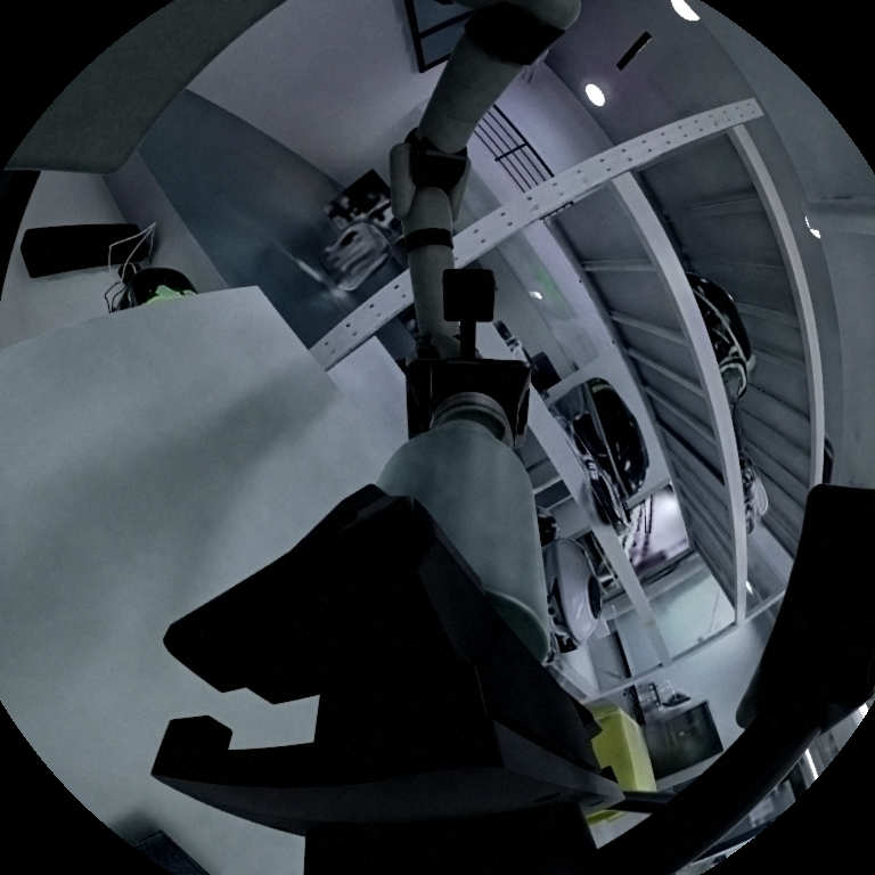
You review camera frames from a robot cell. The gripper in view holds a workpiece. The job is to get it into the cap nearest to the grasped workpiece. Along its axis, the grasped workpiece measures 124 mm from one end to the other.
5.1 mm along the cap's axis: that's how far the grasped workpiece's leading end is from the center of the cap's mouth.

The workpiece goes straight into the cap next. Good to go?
No. Swing the workpiece's back end 4 deg right and 2 deg toward the camera, pivoting on its leading end. Shift the workpiece 4.2 mm right and 1.7 mm toward the camera. Then slide it straight in.
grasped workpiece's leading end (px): (462, 453)
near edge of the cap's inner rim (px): (470, 408)
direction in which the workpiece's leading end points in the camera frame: [0.14, -0.44, 0.89]
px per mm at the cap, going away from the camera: 1.5
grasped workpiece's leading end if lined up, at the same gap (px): (470, 450)
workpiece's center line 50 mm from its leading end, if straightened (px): (461, 502)
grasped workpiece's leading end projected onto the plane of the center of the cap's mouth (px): (463, 449)
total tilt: 4 deg
